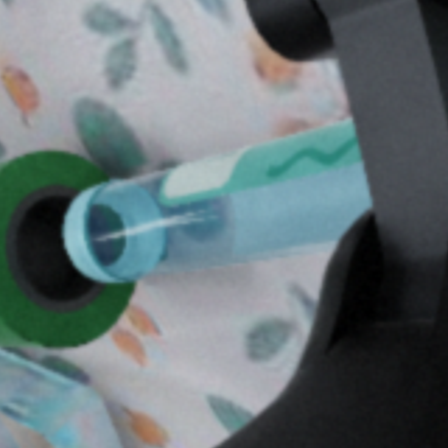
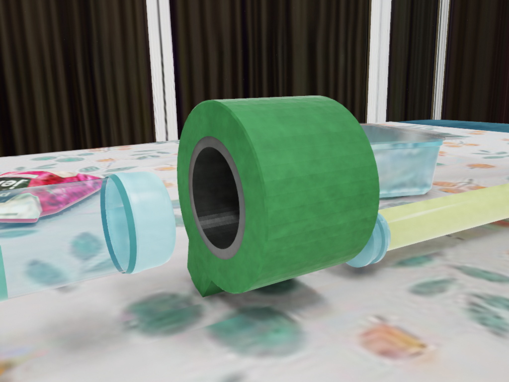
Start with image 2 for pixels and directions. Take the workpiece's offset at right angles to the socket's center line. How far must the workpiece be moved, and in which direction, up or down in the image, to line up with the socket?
3 mm up

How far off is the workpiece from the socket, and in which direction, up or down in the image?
3 mm down

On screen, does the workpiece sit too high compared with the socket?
No
